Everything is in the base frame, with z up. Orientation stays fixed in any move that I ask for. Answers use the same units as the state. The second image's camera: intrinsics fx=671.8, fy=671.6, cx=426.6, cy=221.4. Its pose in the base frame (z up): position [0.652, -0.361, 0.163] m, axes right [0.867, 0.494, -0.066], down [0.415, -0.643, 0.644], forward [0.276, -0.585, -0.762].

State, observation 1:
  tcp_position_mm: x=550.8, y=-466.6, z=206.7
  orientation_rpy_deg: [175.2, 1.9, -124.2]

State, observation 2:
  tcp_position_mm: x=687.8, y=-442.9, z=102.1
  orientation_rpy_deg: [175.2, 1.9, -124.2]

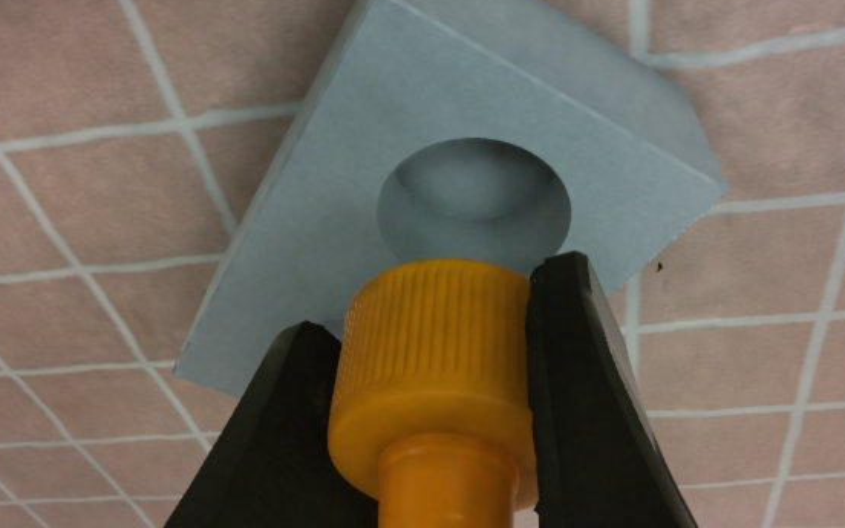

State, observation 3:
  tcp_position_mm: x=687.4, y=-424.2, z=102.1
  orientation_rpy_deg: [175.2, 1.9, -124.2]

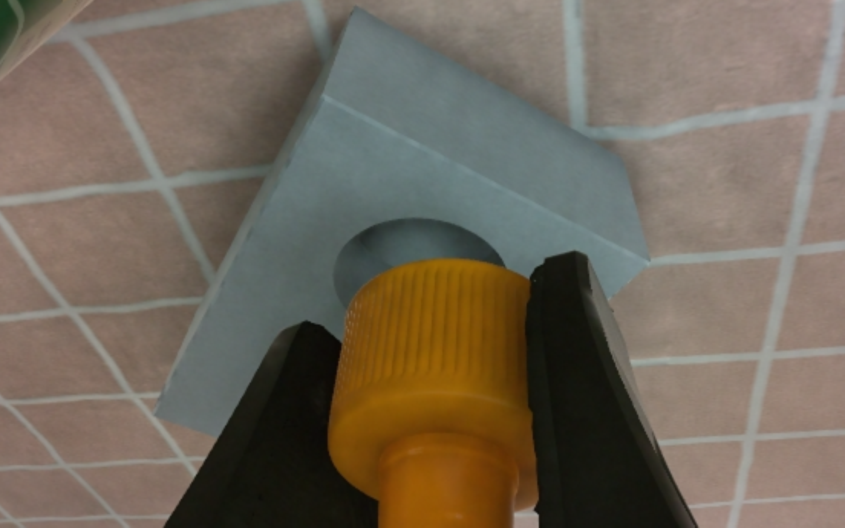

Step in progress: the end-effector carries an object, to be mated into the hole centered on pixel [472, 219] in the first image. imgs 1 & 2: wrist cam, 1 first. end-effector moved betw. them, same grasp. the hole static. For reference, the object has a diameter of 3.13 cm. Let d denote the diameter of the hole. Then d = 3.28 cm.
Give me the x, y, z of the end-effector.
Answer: x=687.4, y=-424.2, z=102.1

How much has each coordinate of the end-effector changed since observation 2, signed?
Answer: x=-0.4, y=18.7, z=0.0
